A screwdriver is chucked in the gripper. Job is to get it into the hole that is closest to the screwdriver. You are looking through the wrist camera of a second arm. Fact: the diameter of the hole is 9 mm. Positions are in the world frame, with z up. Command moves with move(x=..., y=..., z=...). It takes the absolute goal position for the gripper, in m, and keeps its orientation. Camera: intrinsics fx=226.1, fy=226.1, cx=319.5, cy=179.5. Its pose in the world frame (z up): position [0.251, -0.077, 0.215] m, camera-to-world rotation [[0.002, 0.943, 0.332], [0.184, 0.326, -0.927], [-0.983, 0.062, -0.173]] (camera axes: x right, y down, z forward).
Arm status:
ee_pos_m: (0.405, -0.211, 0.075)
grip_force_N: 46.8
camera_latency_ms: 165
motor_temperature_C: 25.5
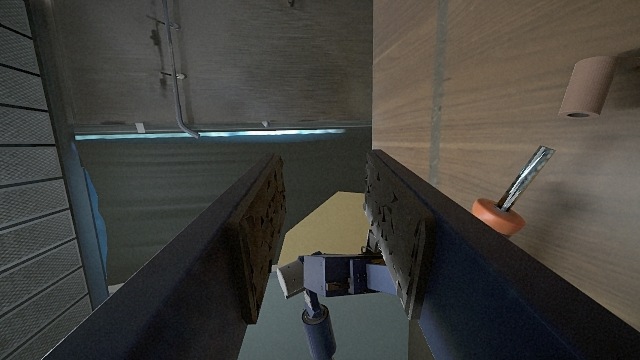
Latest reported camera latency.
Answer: 165 ms

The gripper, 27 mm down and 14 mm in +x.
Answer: move(x=0.419, y=-0.211, z=0.048)
